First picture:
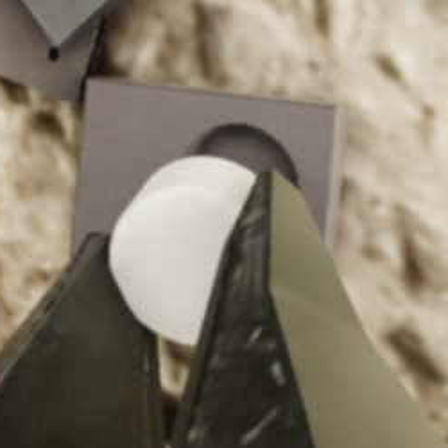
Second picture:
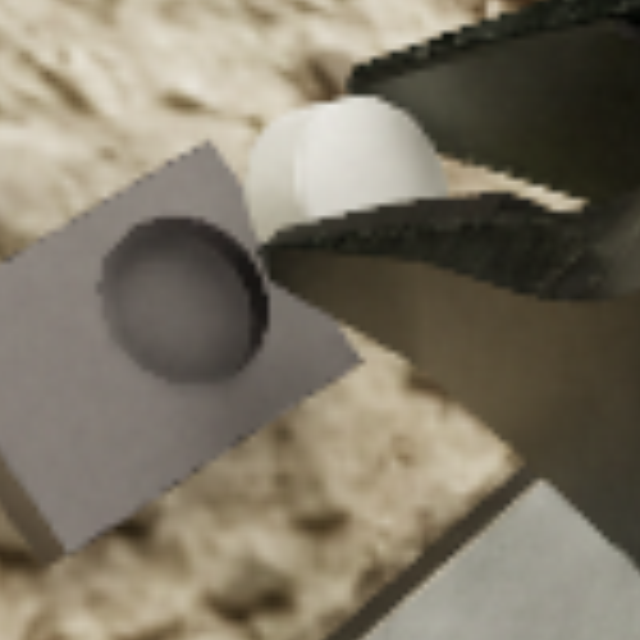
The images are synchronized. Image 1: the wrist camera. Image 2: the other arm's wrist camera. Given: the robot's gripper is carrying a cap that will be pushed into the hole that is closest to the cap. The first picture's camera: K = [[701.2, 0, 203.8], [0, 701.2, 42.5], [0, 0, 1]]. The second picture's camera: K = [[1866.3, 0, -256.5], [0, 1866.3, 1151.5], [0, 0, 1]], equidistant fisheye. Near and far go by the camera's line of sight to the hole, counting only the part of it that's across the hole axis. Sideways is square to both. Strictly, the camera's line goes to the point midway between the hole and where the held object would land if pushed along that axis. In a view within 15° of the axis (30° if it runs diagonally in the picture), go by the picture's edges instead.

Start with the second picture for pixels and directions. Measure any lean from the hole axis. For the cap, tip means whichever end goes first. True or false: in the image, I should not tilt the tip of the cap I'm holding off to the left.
True

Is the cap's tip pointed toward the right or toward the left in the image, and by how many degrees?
Toward the left, 14°

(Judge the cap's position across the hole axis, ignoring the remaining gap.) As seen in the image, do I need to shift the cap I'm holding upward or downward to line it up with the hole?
downward

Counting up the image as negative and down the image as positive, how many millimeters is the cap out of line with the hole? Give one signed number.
-5.9 mm

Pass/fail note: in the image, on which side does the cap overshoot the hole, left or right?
Right

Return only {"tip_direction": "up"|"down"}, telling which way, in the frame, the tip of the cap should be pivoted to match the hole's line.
{"tip_direction": "down"}
